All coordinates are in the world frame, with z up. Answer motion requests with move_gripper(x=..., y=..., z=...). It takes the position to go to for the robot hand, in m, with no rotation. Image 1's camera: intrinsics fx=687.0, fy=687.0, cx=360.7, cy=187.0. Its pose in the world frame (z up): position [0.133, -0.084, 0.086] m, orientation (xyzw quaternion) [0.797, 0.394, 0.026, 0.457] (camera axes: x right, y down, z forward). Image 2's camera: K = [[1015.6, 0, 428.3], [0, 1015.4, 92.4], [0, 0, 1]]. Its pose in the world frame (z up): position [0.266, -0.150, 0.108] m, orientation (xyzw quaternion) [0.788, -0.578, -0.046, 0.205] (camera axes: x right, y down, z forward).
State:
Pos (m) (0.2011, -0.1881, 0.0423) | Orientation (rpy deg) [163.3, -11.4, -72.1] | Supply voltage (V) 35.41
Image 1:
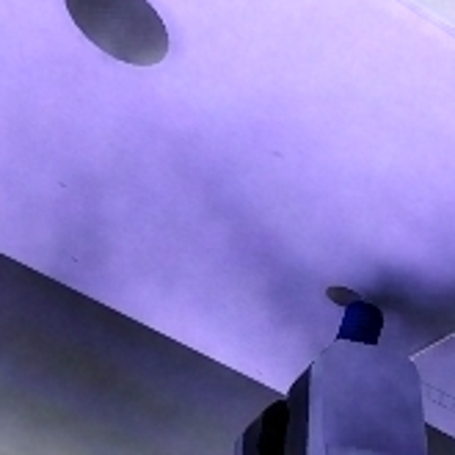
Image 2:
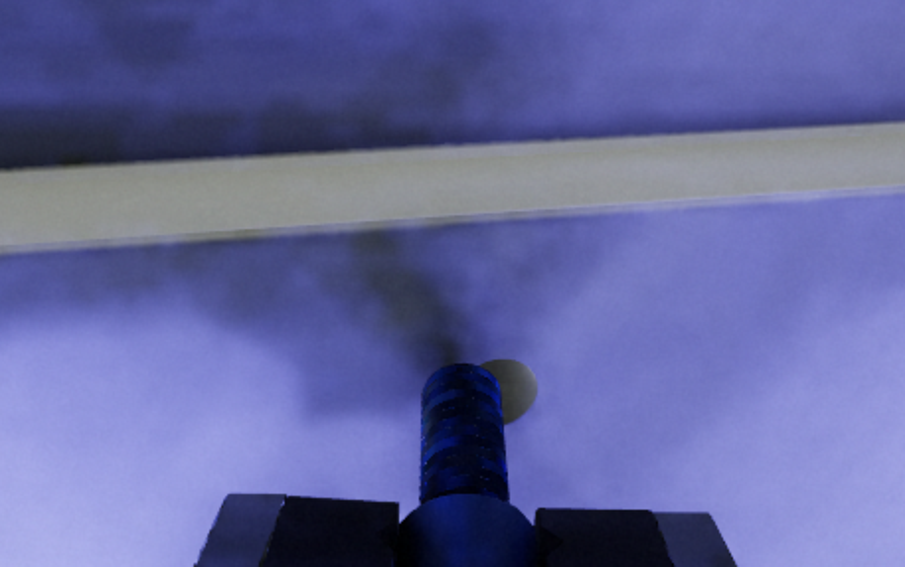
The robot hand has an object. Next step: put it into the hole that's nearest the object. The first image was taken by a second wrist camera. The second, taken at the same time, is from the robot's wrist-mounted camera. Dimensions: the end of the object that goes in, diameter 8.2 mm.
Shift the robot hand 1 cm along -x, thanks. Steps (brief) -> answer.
Now at (0.2011, -0.1881, 0.0423)
Move by (-0.0100, 0.0000, 0.0000)
x: 0.2011 - 0.0100 = 0.1911
y: -0.1881 + 0.0000 = -0.1881
z: 0.0423 + 0.0000 = 0.0423
Answer: move_gripper(x=0.1911, y=-0.1881, z=0.0423)
